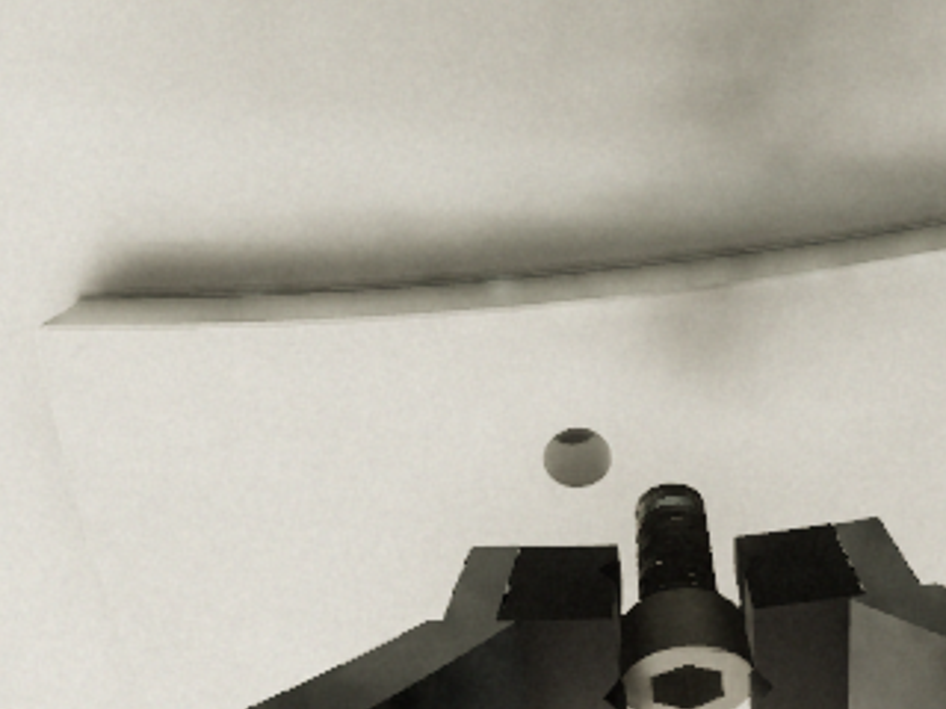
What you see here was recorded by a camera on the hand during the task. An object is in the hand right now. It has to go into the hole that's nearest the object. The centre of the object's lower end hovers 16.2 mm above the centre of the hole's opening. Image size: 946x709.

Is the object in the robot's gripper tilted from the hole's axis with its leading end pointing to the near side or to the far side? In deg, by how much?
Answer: 9 degrees to the near side
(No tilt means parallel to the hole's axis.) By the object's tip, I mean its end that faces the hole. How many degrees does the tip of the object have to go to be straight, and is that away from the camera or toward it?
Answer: 9°, away from the camera
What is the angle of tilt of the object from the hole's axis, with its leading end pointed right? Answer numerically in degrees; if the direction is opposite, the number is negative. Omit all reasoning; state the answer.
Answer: 7
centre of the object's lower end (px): (669,506)
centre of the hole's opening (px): (577,458)
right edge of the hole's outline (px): (611,451)
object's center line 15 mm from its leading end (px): (678,593)
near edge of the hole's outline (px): (570,429)
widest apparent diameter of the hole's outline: 68 px
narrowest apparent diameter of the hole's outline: 58 px
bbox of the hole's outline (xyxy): [543, 428, 611, 487]
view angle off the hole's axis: 27 degrees
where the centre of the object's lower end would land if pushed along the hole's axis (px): (650,449)
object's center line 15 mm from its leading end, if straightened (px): (692,573)
